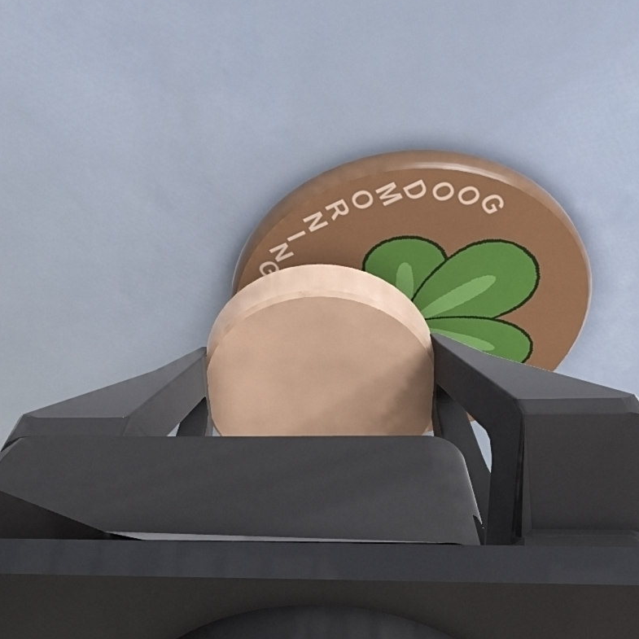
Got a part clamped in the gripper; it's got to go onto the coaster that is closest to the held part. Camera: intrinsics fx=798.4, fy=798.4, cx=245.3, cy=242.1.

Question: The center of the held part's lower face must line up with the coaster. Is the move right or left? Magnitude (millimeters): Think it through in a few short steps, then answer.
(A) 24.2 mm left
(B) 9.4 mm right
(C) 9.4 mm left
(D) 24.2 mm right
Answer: Leading end at [319, 359], coaster at [407, 317]
Gap along the axis ≈ 20.5 mm
Pushed straight on, it lands at [316, 306]
Its miss has a component of 89.1 px left
Scale that way ≈ 3.68 px/mm
Offset = 89.1 / 3.68 = 24.2 mm
Answer: D
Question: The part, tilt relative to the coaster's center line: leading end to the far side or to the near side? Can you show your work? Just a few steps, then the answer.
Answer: If it were straight, the part would be seen about 44° from end-on
It's seen about 36° from end-on
Its tail end leans 44 - 36 = 8° to the near side, so its leading end points to the far side
Answer: far side
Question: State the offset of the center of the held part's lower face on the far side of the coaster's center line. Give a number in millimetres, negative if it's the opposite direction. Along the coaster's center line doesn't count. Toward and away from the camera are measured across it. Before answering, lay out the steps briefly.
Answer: Leading end at [319, 359], coaster at [407, 317]
Gap along the axis ≈ 20.5 mm
Pushed straight on, it lands at [316, 306]
Its miss has a component of 20.5 px to the near side
Scale that way ≈ 2.76 px/mm
Offset = 20.5 / 2.76 = 7.4 mm
Answer: -7.4
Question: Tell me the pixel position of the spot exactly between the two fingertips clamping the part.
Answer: [319, 363]
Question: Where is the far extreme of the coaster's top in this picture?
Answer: [416, 435]
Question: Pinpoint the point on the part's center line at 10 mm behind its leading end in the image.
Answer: [319, 384]
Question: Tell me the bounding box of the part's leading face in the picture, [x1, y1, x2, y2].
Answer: [207, 261, 433, 445]
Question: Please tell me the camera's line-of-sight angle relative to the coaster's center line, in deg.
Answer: 42
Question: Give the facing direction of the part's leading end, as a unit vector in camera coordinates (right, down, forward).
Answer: [0.07, -0.47, 0.88]
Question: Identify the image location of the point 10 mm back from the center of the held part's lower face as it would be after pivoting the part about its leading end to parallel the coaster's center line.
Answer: [320, 388]
